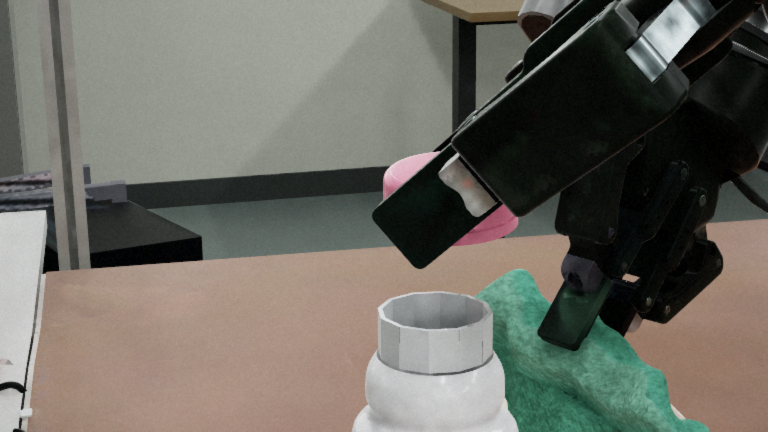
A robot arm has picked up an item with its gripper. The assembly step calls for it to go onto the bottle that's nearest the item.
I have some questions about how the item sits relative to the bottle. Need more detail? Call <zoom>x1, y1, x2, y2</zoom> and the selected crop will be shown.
<zoom>350, 140, 580, 370</zoom>
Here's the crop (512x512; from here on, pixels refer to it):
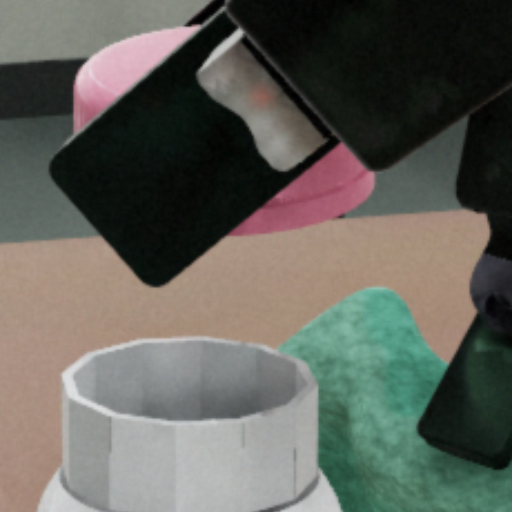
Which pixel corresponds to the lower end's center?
(224, 180)
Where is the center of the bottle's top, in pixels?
(189, 379)
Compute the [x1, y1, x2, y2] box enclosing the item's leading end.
[76, 129, 374, 236]
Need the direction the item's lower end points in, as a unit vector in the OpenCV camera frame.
[0.03, 0.94, 0.35]
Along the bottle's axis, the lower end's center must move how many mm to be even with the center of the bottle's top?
25.4 mm
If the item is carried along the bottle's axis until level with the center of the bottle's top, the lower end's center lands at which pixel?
(224, 358)
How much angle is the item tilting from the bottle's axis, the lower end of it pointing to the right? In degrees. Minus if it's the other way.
1
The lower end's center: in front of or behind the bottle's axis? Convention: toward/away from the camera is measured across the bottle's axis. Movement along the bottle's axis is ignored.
behind
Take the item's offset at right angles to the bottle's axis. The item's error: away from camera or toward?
Away from the camera.
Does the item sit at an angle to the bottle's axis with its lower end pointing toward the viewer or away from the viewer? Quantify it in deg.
away, 4 deg
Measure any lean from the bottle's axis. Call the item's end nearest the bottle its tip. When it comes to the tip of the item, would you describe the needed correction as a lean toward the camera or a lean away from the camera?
Toward
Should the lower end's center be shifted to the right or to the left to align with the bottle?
left
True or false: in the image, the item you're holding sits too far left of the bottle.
False
